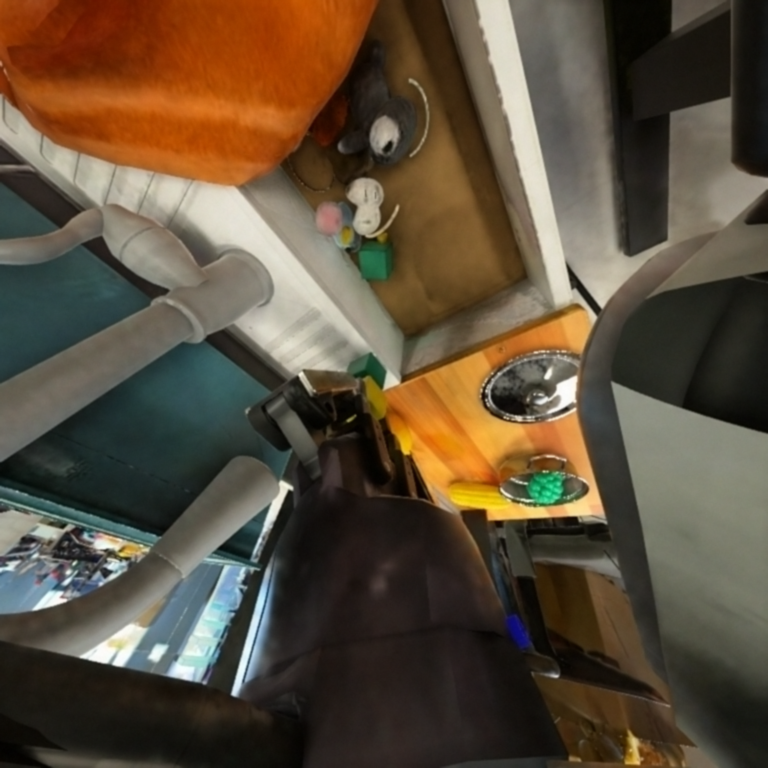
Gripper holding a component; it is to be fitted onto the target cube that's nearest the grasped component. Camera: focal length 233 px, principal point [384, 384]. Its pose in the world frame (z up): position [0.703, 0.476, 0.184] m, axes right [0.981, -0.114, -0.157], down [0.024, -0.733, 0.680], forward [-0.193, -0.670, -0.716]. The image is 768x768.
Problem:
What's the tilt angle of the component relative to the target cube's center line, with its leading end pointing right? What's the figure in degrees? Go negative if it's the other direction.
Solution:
-1
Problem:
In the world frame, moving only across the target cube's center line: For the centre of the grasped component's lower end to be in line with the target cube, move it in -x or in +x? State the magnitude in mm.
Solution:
-x, 5.7 mm
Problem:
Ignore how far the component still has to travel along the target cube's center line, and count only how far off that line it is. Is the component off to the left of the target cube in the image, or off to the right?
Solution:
It's off to the right.
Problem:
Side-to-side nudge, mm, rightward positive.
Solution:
-5.0 mm
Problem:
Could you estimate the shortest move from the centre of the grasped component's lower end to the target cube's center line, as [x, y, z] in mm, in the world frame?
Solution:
[-5.7, -0.7, 0.0]
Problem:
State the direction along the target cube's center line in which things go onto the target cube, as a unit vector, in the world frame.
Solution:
[0.00, 0.00, -1.00]
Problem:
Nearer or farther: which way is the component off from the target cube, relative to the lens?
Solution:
Nearer
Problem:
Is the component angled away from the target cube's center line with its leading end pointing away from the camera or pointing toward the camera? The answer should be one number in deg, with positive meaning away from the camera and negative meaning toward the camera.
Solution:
13
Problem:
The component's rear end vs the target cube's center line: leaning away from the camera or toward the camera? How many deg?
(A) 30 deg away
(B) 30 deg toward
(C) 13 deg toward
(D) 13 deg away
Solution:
C
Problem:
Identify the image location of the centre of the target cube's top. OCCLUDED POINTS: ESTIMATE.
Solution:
[362, 385]
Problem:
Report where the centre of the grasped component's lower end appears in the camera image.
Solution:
[365, 393]
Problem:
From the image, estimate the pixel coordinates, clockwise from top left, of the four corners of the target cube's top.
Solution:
[341, 380], [365, 369], [383, 391], [360, 400]
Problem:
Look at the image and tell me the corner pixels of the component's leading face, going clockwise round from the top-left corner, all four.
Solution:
[343, 389], [369, 374], [388, 398], [362, 411]
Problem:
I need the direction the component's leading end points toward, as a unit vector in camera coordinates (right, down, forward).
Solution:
[0.08, -0.52, 0.85]
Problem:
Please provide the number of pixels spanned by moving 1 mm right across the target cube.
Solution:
1.1
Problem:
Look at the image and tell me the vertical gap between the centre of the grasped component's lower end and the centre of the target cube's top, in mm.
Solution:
10.8 mm
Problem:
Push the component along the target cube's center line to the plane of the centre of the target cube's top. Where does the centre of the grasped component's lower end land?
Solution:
[368, 385]
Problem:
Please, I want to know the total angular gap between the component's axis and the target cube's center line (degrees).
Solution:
13 deg
